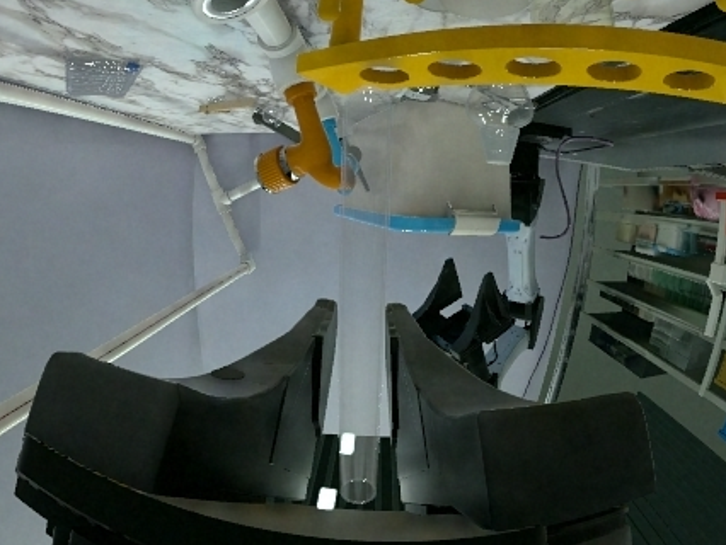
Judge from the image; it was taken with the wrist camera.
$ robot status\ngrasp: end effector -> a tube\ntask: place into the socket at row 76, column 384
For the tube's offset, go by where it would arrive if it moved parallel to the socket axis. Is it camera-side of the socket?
Yes.
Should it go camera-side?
No.
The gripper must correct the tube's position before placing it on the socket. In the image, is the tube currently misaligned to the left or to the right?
To the left
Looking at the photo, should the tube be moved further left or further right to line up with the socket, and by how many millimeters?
Further right, 5.9 mm
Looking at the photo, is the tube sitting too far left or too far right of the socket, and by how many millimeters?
Too far left, 5.9 mm
